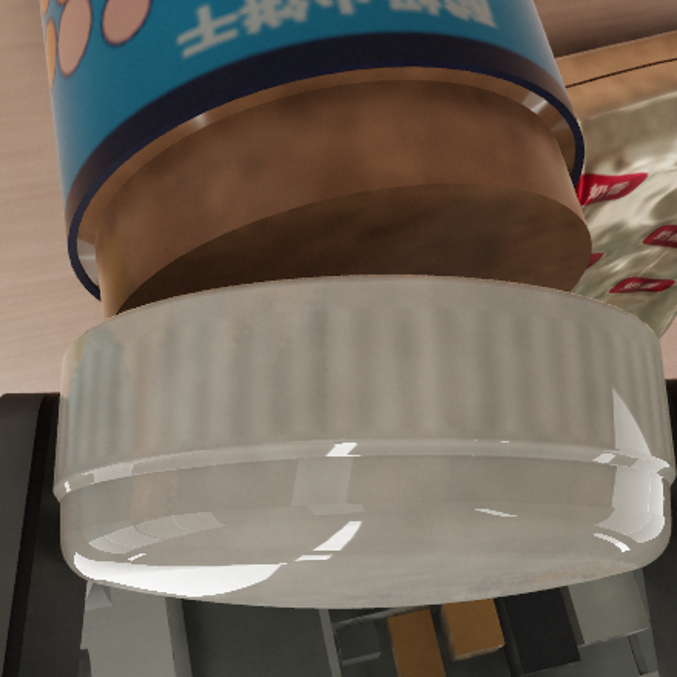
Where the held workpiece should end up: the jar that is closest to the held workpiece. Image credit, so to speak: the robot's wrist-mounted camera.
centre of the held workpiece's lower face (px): (362, 370)
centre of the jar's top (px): (355, 316)
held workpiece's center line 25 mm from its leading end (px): (368, 583)
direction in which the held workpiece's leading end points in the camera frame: [-0.03, -0.95, 0.31]
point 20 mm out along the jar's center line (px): (391, 465)
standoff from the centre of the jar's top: 8.5 mm
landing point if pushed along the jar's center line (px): (347, 308)
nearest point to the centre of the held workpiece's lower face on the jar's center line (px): (369, 377)
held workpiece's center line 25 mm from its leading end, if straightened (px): (411, 576)

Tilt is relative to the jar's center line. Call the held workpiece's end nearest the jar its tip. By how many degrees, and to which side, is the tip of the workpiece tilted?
11.5° to the right

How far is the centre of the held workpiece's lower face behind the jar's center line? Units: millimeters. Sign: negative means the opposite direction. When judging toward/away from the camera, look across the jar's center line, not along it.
-2.9

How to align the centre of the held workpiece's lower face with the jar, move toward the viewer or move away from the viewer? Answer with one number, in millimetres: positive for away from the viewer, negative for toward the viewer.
2.9

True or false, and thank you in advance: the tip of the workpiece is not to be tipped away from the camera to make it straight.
False
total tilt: 12.4°
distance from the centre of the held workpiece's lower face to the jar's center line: 2.9 mm
